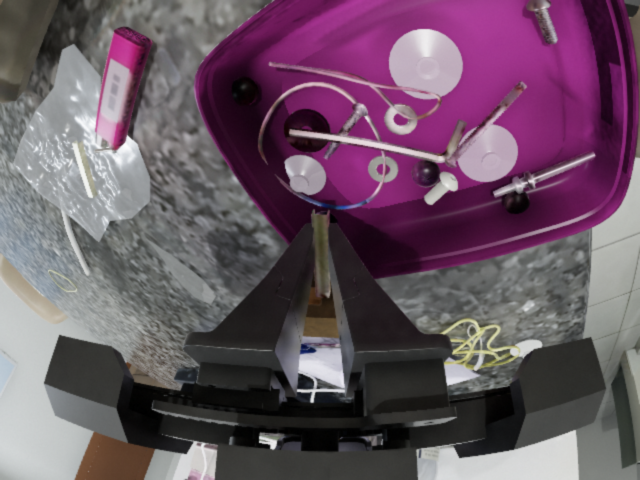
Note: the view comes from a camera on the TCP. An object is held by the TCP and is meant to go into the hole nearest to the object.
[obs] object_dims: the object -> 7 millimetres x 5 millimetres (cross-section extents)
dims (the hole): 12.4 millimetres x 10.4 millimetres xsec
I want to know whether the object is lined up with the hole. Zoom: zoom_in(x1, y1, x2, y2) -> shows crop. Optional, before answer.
zoom_in(270, 230, 370, 330)
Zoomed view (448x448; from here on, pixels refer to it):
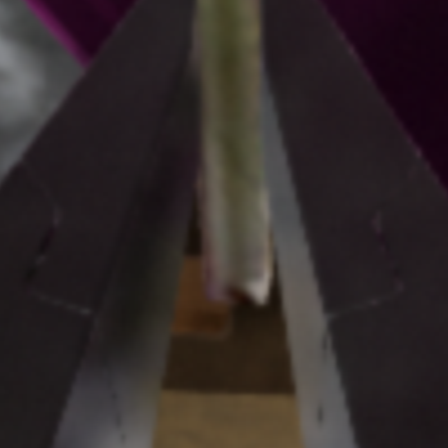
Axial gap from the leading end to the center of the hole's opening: 1 mm
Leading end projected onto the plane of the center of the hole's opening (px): (238, 294)
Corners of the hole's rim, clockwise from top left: (128, 258), (232, 262), (225, 334), (117, 329)
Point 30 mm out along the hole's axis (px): (153, 120)
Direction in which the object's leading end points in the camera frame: [0.03, 0.83, 0.56]
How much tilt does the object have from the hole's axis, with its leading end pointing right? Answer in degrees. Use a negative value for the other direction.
-2
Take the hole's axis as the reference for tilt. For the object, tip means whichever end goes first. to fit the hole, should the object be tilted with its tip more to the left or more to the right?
right
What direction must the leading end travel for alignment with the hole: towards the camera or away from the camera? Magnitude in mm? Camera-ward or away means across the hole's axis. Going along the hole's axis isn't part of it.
1 mm away
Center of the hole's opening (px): (175, 295)
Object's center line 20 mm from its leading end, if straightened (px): (229, 175)
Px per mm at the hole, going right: 8.6
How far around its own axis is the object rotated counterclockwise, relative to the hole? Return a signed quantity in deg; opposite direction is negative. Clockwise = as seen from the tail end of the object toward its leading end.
-6
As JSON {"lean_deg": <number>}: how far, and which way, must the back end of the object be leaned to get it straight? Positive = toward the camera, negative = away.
{"lean_deg": 10}
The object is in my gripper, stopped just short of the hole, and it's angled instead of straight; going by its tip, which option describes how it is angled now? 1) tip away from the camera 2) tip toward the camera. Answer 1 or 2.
2
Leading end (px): (237, 288)
